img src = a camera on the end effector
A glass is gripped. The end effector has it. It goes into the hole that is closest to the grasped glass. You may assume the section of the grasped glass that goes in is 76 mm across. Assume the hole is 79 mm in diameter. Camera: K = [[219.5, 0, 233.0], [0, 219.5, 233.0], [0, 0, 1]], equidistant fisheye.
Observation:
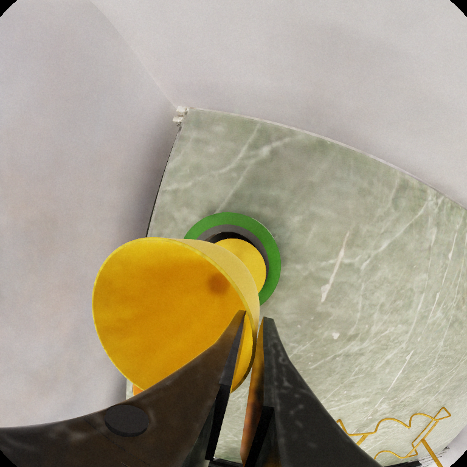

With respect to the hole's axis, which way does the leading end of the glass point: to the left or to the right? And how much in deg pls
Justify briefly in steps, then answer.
Leading end at (232, 271)
50 mm back along its center line: (221, 280)
If it were straight, that would be at (224, 283)
The difference has a component of 2.2 px to the left
At about 1.07 px/mm, that's 2.2 / 1.07 = 2.1 mm
Its back end leans asin(2.1 / 50) = 2° that way, so its leading end points to the right
Answer: Right, 2°

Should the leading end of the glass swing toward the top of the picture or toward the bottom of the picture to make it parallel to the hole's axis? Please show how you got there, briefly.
Leading end at (232, 271)
50 mm back along its center line: (221, 280)
If it were straight, that would be at (224, 283)
The difference has a component of 2.6 px toward the top of the picture
At about 1.04 px/mm, that's 2.6 / 1.04 = 2.5 mm
Its back end leans asin(2.5 / 50) = 3° that way, so its leading end points toward the bottom of the picture
Answer: Up

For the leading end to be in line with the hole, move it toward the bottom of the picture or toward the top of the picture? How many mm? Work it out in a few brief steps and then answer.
Leading end at (232, 271), hole at (227, 266)
Gap along the axis ≈ 2.7 mm
Pushed straight in, it lands at (232, 271)
Its miss has a component of 5.1 px toward the bottom of the picture
Scale that way ≈ 0.85 px/mm
Offset = 5.1 / 0.85 = 6.0 mm
Answer: Up, 6.0 mm

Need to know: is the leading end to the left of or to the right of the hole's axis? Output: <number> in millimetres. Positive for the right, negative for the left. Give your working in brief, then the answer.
Leading end at (232, 271), hole at (227, 266)
Gap along the axis ≈ 2.7 mm
Pushed straight in, it lands at (232, 271)
Its miss has a component of 5.8 px to the right
Scale that way ≈ 0.86 px/mm
Offset = 5.8 / 0.86 = 6.7 mm
Answer: 6.7
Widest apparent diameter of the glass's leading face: 66 px
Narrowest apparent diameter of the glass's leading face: 64 px
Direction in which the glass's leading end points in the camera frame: [0.19, 0.00, 0.98]
